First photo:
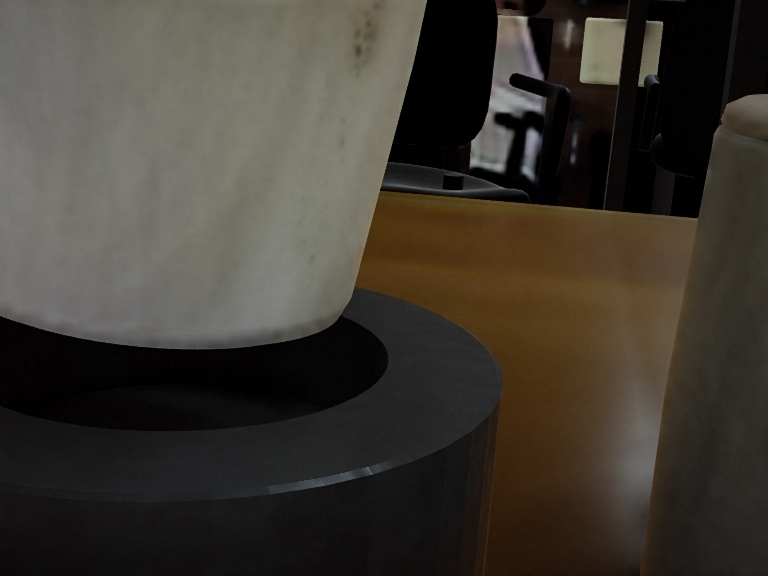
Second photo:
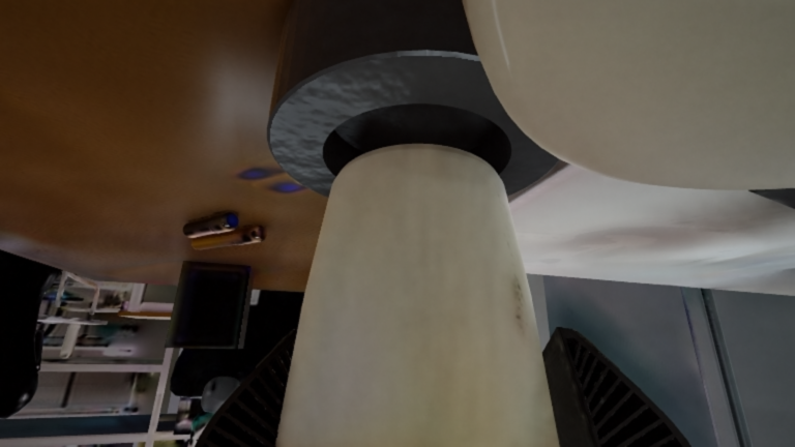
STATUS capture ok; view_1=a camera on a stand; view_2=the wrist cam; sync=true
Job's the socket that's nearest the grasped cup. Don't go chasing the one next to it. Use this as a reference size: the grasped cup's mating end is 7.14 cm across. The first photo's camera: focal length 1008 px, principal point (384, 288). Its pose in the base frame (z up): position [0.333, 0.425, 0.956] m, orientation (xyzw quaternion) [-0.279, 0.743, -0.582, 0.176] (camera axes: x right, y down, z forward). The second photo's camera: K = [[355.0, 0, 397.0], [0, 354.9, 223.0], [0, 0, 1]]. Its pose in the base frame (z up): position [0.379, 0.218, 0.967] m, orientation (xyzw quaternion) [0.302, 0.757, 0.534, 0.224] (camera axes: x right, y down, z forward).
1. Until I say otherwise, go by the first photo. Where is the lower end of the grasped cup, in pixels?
(152, 293)
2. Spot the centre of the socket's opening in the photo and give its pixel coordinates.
(179, 346)
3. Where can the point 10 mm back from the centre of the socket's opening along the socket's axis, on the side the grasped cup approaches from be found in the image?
(179, 292)
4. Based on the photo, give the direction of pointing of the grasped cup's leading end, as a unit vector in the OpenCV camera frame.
[-0.15, 0.96, 0.24]
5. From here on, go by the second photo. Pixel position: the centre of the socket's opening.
(415, 163)
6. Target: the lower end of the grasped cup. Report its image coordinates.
(416, 189)
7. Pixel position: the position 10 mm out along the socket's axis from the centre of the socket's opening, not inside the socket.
(415, 185)
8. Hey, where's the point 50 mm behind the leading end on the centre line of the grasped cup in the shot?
(416, 315)
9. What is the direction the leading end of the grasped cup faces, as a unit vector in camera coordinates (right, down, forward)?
[0.03, -0.91, 0.41]
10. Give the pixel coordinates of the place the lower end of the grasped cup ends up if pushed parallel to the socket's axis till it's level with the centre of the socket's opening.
(416, 168)
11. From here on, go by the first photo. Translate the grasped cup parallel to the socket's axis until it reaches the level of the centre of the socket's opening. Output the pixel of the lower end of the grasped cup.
(152, 347)
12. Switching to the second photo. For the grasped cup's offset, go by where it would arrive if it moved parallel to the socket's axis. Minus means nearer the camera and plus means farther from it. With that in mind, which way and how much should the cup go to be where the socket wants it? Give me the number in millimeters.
-4.6 mm
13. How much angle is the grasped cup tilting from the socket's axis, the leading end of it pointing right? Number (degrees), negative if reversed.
0
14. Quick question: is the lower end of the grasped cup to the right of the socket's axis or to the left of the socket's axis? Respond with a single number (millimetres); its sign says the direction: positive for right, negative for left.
0.5
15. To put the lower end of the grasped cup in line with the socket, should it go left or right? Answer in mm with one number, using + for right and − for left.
-0.5
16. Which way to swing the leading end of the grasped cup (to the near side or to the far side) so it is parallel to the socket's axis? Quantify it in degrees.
Near side, 5°
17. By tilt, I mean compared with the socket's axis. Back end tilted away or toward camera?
toward
